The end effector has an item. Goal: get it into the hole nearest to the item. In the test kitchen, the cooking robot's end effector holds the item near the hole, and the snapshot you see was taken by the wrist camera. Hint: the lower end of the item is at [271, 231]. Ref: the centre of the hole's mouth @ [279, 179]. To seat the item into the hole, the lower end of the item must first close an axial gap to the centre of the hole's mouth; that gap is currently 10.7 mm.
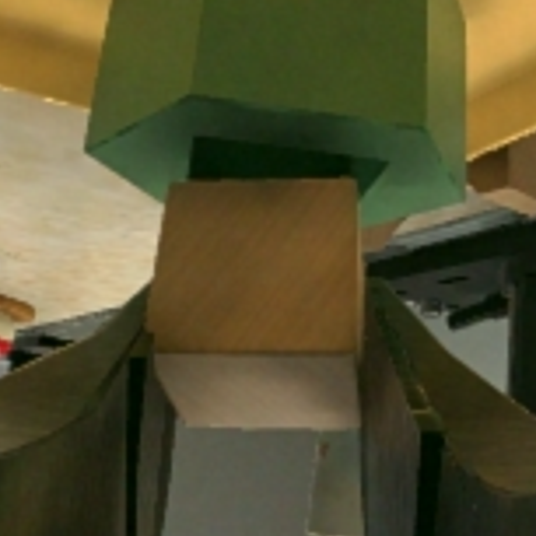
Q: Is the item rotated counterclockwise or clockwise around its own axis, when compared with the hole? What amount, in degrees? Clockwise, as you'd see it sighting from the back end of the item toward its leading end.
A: Counterclockwise, 16°
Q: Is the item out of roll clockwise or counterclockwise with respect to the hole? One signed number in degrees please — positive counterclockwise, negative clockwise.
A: 16
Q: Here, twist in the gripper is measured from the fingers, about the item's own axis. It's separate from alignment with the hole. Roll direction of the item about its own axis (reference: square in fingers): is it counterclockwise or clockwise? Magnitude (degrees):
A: Counterclockwise, 8°
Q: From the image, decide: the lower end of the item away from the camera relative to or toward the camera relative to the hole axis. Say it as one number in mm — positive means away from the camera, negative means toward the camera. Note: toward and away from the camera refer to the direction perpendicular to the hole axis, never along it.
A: -4
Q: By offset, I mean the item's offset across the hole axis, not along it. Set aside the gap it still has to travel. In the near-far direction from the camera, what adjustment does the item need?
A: Move it farther from the camera.
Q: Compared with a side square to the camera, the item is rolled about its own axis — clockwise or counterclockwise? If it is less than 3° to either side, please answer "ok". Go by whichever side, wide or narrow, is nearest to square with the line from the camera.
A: Counterclockwise
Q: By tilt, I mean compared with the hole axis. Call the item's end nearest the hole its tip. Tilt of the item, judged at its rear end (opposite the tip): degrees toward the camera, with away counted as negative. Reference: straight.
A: 18°
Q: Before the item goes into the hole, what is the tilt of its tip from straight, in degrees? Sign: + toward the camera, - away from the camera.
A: -18°
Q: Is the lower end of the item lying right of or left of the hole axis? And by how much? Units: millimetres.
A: 0 mm
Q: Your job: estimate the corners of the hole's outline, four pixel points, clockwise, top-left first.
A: [193, 134], [391, 161], [347, 215], [184, 195]
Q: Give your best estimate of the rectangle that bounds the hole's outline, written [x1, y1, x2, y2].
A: [184, 134, 391, 215]
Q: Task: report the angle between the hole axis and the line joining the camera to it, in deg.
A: 71°
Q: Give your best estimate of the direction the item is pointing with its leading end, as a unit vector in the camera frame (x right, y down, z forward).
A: [0.05, -0.77, 0.64]
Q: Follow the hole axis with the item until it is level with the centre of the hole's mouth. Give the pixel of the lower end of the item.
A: [277, 170]
